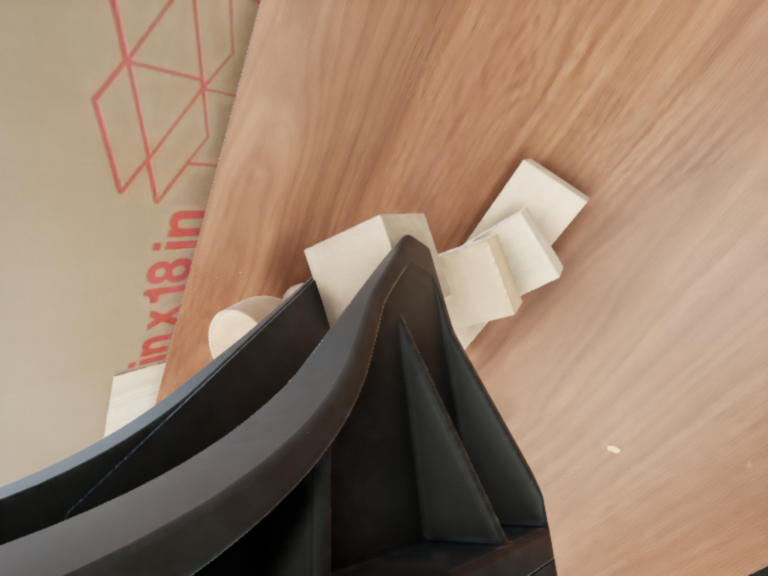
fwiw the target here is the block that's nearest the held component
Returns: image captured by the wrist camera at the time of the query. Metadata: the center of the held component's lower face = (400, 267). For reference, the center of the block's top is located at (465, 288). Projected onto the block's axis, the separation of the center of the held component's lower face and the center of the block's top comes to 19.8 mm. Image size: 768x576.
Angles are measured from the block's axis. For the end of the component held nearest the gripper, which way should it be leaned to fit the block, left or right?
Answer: right
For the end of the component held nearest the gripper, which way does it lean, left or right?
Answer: left
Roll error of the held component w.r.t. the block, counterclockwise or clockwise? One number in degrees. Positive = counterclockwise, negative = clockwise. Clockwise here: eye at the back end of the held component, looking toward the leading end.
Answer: 0
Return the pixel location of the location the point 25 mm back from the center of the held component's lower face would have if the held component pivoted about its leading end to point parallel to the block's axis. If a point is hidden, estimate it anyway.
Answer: (364, 288)
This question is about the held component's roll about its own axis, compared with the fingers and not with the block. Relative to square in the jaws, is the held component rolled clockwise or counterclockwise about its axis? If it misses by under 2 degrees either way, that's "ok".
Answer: ok
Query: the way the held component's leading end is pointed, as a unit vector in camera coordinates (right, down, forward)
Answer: [0.50, -0.17, 0.85]
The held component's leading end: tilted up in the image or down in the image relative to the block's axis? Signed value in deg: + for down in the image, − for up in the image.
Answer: 6
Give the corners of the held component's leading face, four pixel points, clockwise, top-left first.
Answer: (354, 243), (424, 212), (452, 295), (379, 317)
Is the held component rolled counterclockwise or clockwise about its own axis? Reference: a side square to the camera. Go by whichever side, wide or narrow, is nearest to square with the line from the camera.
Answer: counterclockwise
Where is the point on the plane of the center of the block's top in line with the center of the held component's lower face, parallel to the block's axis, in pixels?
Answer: (423, 255)
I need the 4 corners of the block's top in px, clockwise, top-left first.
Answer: (418, 264), (487, 239), (515, 315), (445, 332)
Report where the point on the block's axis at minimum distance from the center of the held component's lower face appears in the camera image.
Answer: (446, 305)
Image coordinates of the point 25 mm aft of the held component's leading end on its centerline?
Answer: (361, 278)
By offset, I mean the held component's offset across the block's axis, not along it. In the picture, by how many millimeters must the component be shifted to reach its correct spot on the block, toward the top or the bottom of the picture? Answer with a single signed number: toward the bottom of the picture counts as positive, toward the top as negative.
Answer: +10.8 mm
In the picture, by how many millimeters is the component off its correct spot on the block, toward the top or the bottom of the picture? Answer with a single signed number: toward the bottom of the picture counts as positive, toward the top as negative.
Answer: -10.8 mm
